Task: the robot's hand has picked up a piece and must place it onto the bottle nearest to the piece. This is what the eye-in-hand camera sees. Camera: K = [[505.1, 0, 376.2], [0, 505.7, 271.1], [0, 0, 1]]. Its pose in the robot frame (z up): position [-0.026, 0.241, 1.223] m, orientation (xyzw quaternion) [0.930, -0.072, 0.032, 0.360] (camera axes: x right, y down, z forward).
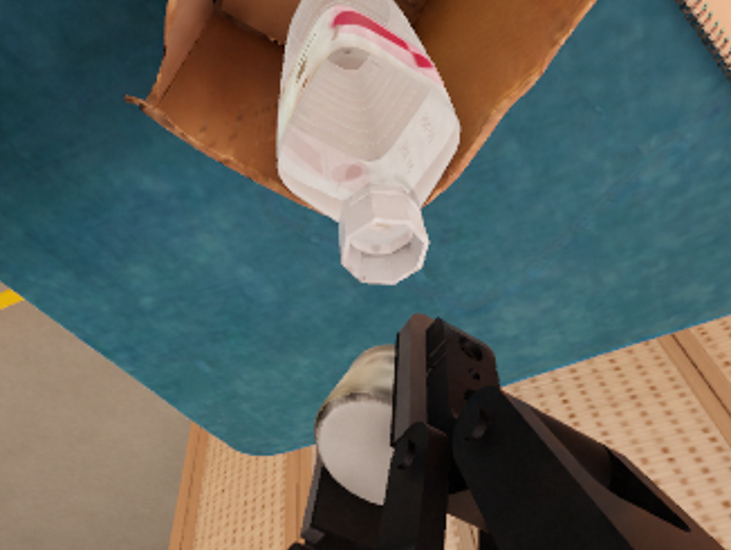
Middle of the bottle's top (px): [384, 253]
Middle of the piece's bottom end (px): [402, 399]
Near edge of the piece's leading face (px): [403, 344]
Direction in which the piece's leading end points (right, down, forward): [0.35, -0.34, 0.87]
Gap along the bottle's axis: 39.2 mm
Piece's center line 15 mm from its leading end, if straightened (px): [412, 453]
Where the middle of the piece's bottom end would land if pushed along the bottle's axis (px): [384, 294]
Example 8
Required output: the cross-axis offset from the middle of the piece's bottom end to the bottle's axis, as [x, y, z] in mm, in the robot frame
[1.8, 16.9, 0.0]
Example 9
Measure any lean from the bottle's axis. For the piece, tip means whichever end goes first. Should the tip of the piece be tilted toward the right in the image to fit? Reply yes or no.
no
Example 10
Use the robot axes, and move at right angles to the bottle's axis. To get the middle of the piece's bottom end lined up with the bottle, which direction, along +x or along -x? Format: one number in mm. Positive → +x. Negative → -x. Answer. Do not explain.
1.8
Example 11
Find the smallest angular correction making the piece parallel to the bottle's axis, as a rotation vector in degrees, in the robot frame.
[23, 25, 0]
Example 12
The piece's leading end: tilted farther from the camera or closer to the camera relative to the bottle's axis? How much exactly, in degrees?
25° farther
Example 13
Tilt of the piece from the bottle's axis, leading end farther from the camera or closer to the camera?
Farther
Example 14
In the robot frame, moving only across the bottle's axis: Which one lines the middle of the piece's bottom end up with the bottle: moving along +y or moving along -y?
+y
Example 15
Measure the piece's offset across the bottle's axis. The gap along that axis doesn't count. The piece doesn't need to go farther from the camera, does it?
No, it doesn't.
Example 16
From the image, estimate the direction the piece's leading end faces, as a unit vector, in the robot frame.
[0.41, -0.38, -0.83]
